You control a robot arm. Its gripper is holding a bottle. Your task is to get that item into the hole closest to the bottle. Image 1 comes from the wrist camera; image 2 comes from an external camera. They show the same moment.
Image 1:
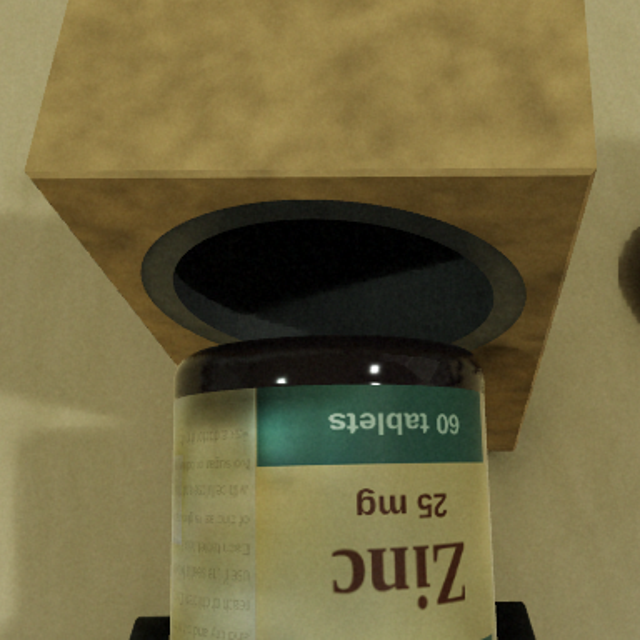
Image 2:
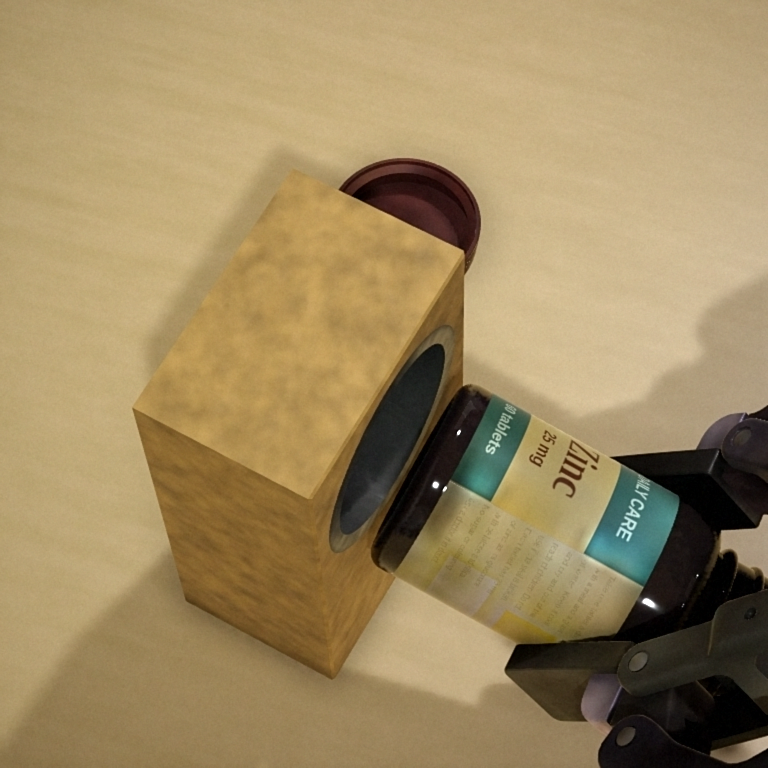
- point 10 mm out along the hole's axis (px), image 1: (328, 362)
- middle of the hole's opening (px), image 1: (333, 300)
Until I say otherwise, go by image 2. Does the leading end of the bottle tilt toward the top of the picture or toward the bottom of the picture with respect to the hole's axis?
up
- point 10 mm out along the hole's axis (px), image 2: (432, 459)
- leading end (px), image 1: (329, 355)
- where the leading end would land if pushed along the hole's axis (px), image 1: (331, 320)
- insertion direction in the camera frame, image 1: [0.05, -0.91, 0.42]
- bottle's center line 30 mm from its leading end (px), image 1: (332, 555)
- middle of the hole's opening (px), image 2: (393, 439)
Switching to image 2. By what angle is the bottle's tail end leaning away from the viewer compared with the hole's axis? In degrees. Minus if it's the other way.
14
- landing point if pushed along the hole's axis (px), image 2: (391, 456)
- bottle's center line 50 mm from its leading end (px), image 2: (607, 575)
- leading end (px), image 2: (414, 468)
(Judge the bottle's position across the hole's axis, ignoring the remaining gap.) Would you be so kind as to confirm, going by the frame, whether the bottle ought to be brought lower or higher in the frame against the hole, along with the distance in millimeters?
Higher, 3.6 mm
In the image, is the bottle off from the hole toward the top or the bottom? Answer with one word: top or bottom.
bottom
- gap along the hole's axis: 6.0 mm
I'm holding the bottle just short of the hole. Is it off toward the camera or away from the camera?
It's off away from the camera.
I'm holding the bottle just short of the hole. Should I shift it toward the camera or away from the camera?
I should shift it toward the camera.
